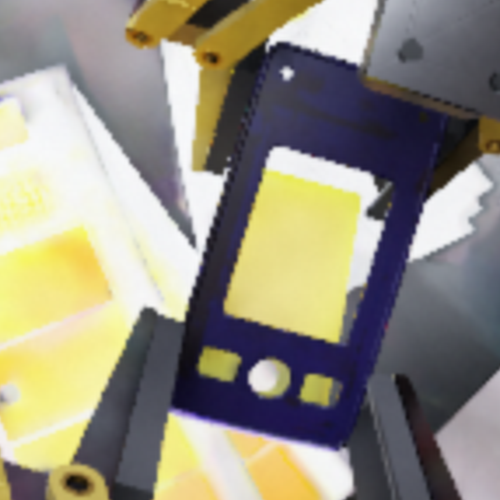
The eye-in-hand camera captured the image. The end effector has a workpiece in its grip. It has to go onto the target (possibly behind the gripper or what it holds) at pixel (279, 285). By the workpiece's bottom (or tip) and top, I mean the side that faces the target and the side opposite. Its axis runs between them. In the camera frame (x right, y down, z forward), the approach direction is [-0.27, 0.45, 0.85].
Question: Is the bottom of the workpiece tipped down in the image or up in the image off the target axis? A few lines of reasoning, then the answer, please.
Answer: Bottom at [305, 252]
10 mm back along its center line: [310, 257]
If it were straight, that would be at [314, 240]
The difference has a component of 16.1 px down in the image
At about 3.68 px/mm, that's 16.1 / 3.68 = 4.4 mm
Its top leans asin(4.4 / 10) = 26° that way, so its bottom points up in the image
=> Up
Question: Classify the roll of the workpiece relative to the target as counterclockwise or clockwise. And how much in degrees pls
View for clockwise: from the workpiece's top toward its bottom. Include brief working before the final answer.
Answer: Across its bottom, its midline runs from [251, 428] to [361, 68]
Matched to the target, that would run from [256, 429] to [356, 66]
So it's rolled about 2° clockwise
=> Clockwise, 2 degrees
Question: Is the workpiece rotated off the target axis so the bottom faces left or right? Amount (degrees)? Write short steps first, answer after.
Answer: Bottom at [305, 252]
10 mm back along its center line: [310, 257]
If it were straight, that would be at [314, 240]
The difference has a component of 2.8 px left
At about 3.82 px/mm, that's 2.8 / 3.82 = 0.7 mm
Its top leans asin(0.7 / 10) = 4° that way, so its bottom points right
=> Right, 4 degrees
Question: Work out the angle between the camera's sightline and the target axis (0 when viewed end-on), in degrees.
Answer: 20 degrees
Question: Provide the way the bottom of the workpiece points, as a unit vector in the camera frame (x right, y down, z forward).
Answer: [-0.17, 0.02, 0.99]
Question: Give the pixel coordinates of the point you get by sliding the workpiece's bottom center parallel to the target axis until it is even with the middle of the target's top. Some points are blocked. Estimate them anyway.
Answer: [274, 293]
